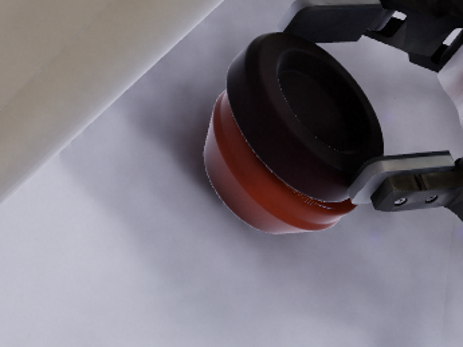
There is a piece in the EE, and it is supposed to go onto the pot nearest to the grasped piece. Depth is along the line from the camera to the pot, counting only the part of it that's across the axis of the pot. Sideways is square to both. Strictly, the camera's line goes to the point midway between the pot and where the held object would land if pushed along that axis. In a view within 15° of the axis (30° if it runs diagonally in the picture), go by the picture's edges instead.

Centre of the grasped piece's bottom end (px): (292, 127)
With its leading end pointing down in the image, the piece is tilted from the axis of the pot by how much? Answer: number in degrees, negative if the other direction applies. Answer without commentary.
-1
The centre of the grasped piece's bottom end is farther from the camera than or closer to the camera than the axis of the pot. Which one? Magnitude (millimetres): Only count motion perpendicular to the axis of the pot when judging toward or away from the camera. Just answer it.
Closer, 10.6 mm
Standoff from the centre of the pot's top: 5.9 mm
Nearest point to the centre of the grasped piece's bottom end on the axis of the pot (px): (312, 128)
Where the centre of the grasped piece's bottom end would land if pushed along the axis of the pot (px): (281, 136)
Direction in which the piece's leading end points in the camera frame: [-0.67, 0.55, 0.50]
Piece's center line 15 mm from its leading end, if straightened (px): (319, 104)
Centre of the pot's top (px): (302, 137)
